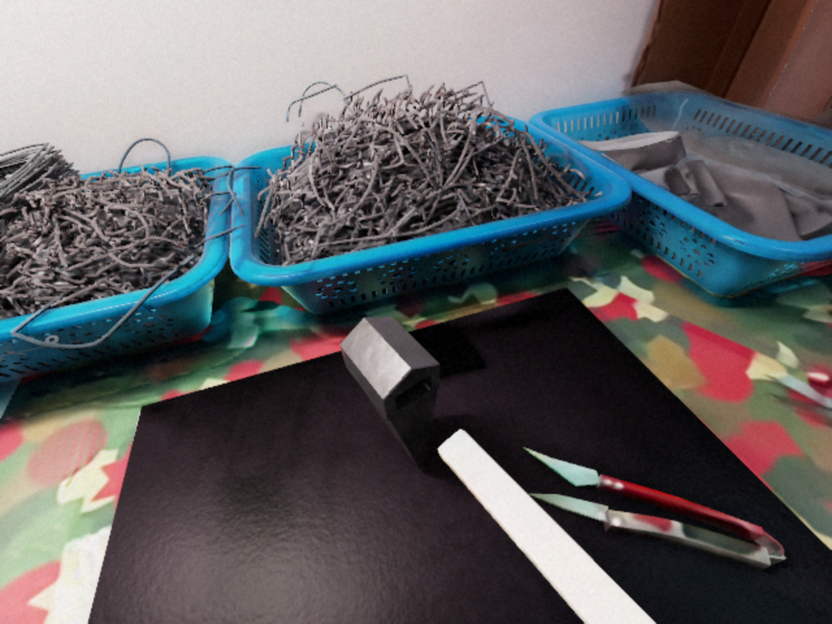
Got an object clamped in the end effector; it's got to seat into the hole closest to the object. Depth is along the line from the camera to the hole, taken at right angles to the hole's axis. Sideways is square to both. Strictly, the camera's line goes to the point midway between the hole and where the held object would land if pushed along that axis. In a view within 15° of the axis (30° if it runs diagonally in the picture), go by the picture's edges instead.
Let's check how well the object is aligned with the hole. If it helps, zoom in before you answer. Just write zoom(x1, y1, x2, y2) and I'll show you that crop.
zoom(350, 370, 600, 620)
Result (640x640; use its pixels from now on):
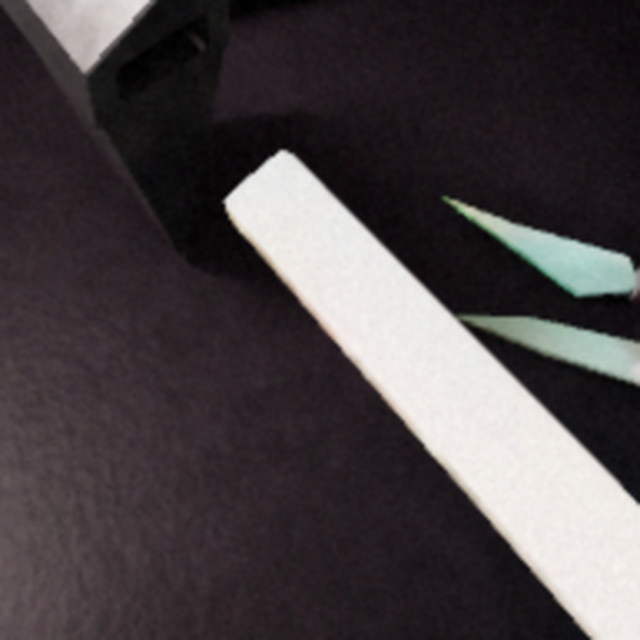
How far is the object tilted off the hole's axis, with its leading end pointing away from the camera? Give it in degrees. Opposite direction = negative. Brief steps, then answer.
If it were straight, the object would be seen about 70° from end-on
It's seen about 61° from end-on
Its rear end leans 70 - 61 = 9° toward the camera, so its leading end points away from the camera
So: 9
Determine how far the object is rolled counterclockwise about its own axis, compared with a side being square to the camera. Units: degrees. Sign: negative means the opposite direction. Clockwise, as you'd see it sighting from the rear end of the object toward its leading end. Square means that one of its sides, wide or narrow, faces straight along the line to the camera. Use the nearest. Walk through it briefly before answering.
Across its leading end, its midline runs from (222, 207) to (287, 152)
Square to the camera, that would run from (224, 211) to (285, 149)
So it's rolled about 11° clockwise
So: -11
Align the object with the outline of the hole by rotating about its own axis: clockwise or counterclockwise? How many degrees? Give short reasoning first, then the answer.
Across its leading end, its midline runs from (222, 207) to (287, 152)
Matched to the hole, that would run from (221, 204) to (287, 156)
So it's rolled about 9° counterclockwise
So: 9° clockwise
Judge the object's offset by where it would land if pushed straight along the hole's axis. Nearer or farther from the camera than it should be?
farther
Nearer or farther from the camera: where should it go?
nearer
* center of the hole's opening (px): (164, 57)
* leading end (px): (255, 179)
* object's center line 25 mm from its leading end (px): (384, 320)
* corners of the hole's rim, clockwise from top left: (115, 69), (207, 10), (208, 46), (120, 105)
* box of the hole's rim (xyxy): [115, 10, 208, 105]
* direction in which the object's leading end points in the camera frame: [-0.56, -0.43, 0.71]
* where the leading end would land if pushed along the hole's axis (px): (165, 75)
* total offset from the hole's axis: 4.8 mm
